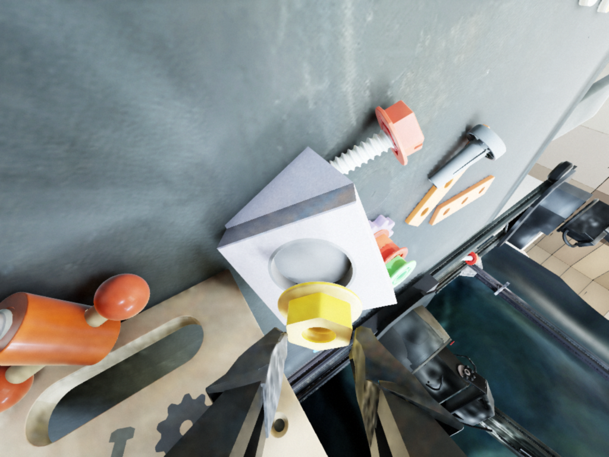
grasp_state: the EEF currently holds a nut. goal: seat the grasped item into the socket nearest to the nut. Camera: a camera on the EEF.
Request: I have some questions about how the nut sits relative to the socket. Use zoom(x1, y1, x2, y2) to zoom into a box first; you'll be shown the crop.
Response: zoom(250, 200, 450, 400)
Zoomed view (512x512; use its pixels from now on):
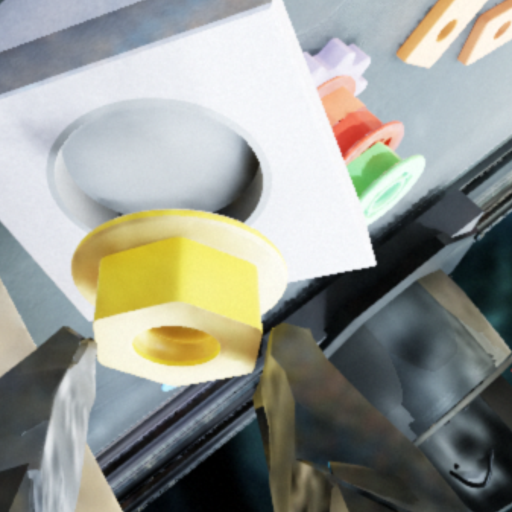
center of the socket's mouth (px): (157, 184)
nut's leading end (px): (178, 270)
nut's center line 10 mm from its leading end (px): (176, 330)
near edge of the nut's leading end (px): (183, 205)
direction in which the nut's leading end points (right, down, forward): [0.07, -0.67, 0.74]
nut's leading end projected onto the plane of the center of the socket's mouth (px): (181, 170)
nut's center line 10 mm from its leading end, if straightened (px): (176, 327)
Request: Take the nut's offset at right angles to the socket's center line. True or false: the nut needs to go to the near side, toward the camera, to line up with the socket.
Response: False
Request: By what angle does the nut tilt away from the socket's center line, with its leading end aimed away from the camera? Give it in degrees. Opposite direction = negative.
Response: -4
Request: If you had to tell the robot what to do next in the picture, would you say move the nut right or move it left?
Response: I'd say move it left.
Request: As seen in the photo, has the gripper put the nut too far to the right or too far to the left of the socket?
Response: It has put it too far to the right.
